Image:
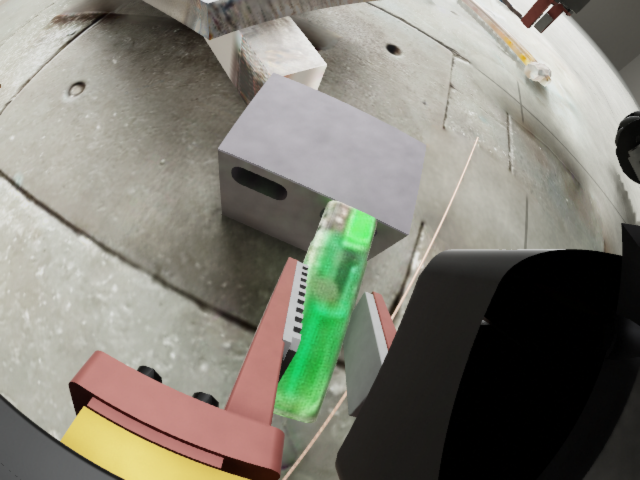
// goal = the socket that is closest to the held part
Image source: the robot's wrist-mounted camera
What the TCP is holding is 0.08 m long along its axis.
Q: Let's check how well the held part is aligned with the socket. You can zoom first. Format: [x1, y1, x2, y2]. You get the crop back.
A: [130, 110, 480, 460]
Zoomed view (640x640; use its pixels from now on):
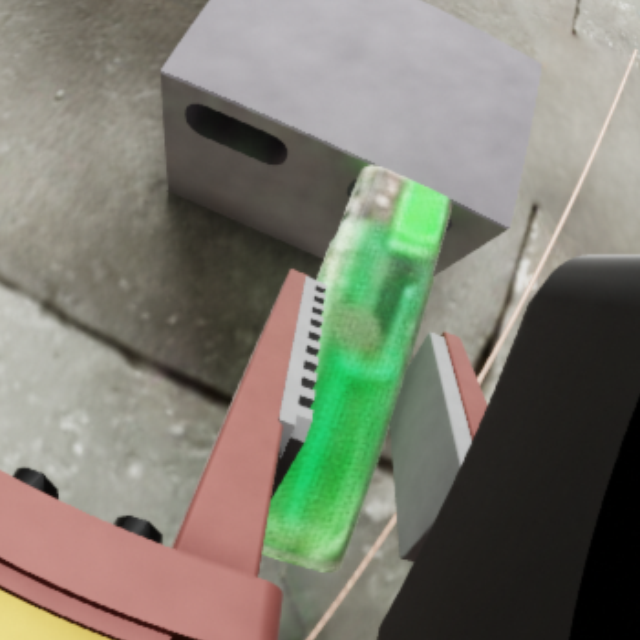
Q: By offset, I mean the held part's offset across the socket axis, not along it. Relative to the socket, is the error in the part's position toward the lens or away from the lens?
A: Toward the lens
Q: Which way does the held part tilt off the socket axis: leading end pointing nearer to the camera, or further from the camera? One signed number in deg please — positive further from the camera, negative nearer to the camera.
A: -0.5
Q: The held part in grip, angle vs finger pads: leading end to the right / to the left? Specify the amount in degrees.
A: Left, 0.2 deg
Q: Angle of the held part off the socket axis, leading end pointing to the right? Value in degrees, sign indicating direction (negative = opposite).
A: -0.5
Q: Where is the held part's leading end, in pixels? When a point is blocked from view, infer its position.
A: (405, 190)
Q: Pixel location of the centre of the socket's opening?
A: (399, 208)
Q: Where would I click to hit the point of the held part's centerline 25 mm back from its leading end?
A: (371, 293)
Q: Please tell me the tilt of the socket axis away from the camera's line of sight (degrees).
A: 62.4 deg
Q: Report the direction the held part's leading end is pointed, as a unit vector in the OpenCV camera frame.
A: [0.32, -0.87, 0.38]
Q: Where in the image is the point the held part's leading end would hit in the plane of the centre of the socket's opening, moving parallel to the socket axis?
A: (406, 189)
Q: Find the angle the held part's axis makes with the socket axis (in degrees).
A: 0.7 deg
